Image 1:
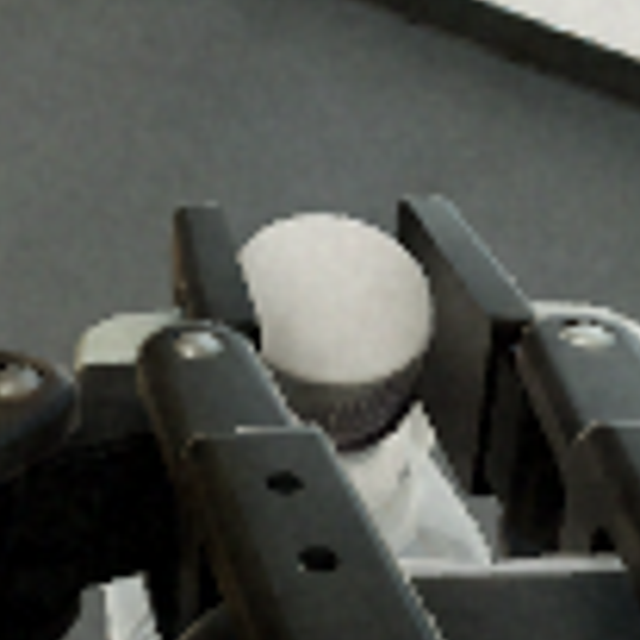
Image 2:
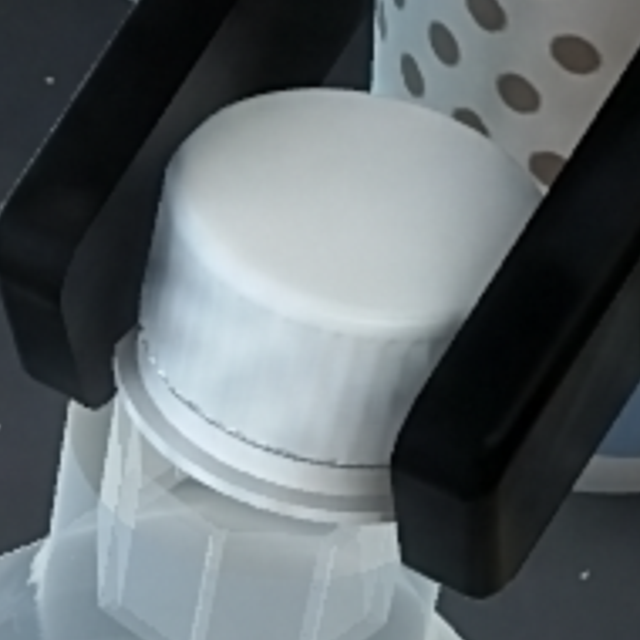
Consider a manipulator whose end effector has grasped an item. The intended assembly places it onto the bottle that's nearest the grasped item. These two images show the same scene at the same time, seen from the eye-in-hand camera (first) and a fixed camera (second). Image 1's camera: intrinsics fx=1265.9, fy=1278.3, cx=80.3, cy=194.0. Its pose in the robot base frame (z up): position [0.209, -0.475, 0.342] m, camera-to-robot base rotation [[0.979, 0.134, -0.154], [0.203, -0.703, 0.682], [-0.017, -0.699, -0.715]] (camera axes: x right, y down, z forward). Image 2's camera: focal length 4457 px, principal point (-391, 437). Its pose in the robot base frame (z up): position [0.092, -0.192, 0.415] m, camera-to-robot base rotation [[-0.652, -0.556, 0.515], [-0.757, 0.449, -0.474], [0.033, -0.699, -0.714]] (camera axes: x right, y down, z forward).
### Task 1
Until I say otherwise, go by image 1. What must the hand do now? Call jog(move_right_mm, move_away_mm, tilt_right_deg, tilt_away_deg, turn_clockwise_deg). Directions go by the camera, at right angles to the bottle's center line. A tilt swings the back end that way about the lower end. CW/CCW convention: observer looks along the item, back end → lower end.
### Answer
jog(3.7, -0.2, -2, 5, 0)
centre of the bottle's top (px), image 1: (332, 408)
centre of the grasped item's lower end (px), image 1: (312, 365)
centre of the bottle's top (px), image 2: (265, 441)
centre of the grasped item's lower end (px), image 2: (316, 392)
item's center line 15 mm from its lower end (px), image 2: (359, 215)
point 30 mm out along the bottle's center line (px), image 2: (330, 112)
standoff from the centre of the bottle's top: 8.0 mm
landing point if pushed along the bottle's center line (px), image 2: (299, 474)
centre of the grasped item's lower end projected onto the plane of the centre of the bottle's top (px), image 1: (305, 400)
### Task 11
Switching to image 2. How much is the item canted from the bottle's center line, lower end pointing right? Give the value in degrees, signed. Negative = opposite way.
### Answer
-1
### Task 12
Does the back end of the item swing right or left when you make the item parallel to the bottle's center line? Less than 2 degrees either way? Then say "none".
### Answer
none
